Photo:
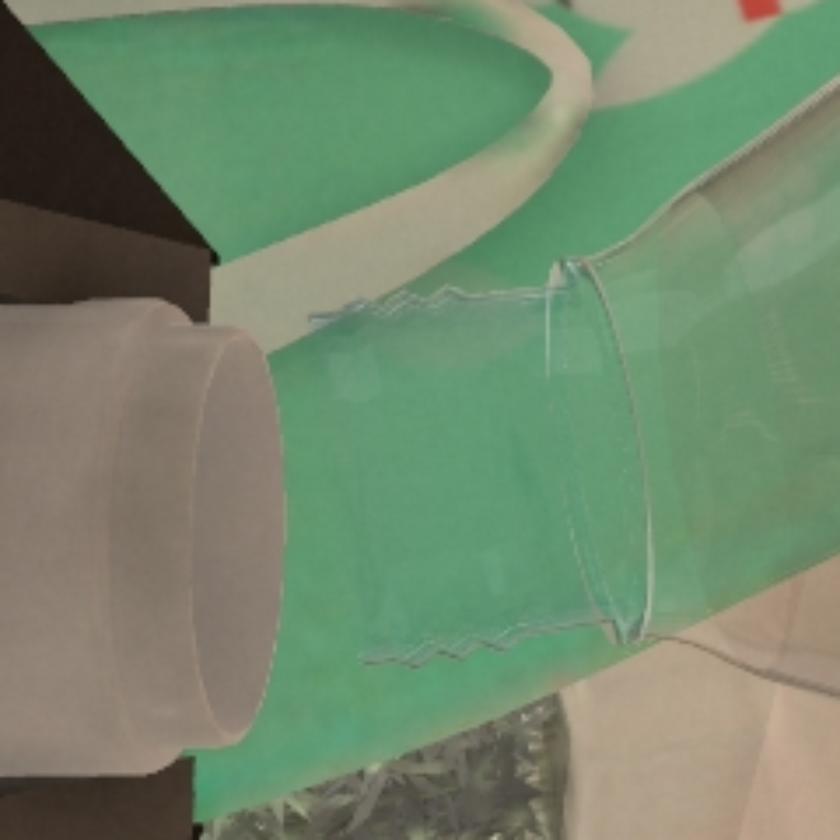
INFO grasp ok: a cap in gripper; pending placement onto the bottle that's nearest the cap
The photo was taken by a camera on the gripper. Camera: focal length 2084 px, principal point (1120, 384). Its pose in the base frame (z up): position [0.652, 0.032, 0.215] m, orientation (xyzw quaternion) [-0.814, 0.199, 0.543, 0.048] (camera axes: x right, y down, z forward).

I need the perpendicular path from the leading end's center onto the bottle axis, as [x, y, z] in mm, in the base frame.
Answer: [0.5, 2.0, 0.0]
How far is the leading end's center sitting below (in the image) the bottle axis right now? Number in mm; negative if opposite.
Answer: 2.0
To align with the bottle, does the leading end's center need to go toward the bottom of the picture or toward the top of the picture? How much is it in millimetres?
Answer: up, 2.0 mm
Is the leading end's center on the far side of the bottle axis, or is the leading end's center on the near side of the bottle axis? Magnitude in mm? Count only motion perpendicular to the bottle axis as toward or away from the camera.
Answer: Hard to tell from this view: probably between 12.0 mm to the near side and 3.0 mm to the far side. I'd look again from closer, or from another side.
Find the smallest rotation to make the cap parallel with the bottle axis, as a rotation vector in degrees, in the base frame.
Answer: [13, 10, 0]
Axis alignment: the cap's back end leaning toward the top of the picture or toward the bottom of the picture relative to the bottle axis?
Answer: up
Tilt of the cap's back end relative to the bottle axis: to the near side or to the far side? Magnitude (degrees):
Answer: far side, 13.5°
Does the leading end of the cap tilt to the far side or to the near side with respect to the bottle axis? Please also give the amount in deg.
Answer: near side, 13.5°
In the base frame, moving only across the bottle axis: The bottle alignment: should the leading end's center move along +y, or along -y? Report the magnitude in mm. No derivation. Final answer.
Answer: +y, 2.0 mm
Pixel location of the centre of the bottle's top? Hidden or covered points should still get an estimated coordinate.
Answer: (366, 485)
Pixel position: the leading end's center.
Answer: (241, 534)
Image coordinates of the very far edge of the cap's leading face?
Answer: (286, 533)
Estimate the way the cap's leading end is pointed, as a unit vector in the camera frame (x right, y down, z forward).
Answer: [0.98, 0.00, 0.18]
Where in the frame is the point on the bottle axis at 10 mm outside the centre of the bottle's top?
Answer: (214, 508)
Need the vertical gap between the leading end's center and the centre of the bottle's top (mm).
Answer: 8.6 mm
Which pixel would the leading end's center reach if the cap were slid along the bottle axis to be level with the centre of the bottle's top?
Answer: (371, 514)
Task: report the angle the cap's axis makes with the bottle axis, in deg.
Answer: 16.0°
